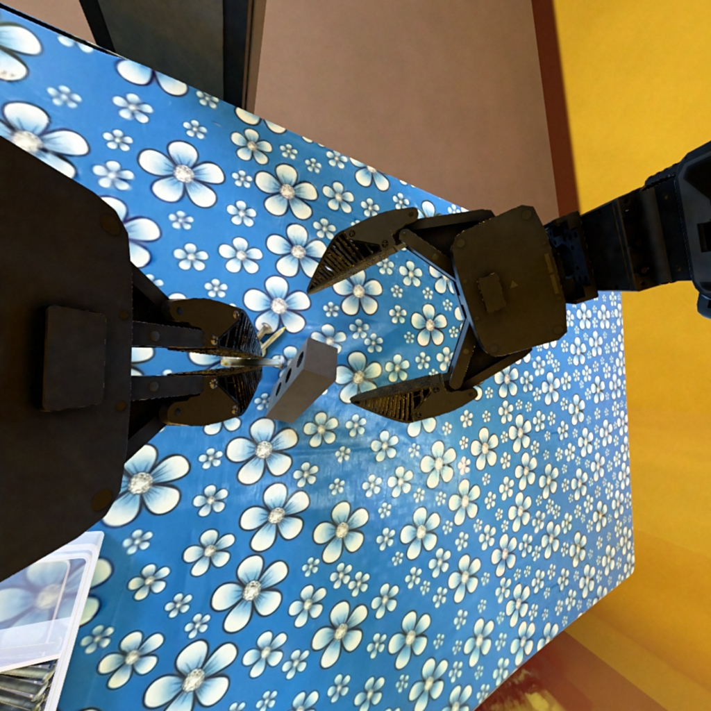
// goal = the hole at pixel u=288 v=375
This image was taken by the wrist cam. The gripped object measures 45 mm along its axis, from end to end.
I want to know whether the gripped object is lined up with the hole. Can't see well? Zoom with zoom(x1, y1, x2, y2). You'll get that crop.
zoom(210, 310, 320, 420)
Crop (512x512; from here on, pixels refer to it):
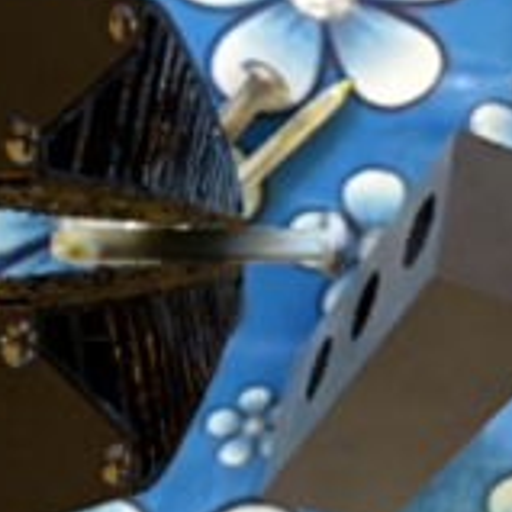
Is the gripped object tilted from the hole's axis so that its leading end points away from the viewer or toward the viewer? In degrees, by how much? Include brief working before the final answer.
If it were straight, the gripped object would be seen about 80° from end-on
It's seen about 74° from end-on
Its tail end leans 80 - 74 = 6° toward the viewer, so its leading end points away from the viewer
Final answer: Away, 6°
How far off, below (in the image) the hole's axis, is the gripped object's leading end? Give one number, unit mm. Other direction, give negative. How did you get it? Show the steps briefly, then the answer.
Leading end at [345, 244], hole at [365, 305]
Gap along the axis ≈ 6.3 mm
Pushed straight in, it lands at [379, 256]
Its miss has a component of 51.4 px toward the top of the picture
Scale that way ≈ 5.78 px/mm
Offset = 51.4 / 5.78 = 8.9 mm
Final answer: -8.9
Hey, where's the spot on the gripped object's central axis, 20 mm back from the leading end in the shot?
[223, 245]
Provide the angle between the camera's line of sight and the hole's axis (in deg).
78°
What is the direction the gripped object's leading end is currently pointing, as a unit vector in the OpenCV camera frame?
[0.85, 0.01, 0.52]
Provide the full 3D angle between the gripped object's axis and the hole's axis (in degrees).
19°
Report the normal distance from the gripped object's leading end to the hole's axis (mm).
9.2 mm
